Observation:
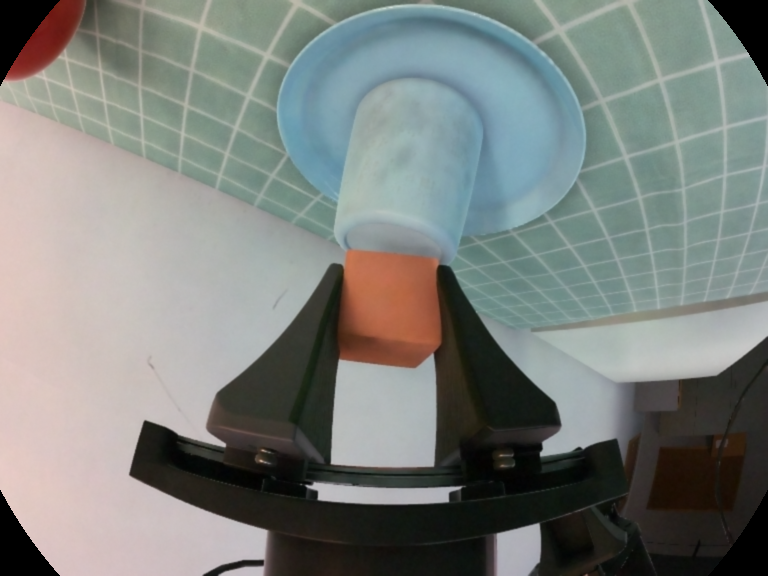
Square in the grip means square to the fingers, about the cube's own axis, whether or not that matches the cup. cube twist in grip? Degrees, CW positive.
+6°
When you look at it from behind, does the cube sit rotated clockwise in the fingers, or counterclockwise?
clockwise
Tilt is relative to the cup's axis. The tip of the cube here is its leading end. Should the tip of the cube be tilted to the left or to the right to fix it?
The tip should be tilted to the right.
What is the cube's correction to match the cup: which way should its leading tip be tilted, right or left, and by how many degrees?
Right, 8 degrees
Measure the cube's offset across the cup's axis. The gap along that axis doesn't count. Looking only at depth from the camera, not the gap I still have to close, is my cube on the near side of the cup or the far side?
It's on the near side.
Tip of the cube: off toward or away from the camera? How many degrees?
Away, 10°
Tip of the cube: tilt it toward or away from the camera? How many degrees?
Toward, 10°
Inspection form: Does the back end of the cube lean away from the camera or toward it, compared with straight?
The back end leans 10° toward the camera.
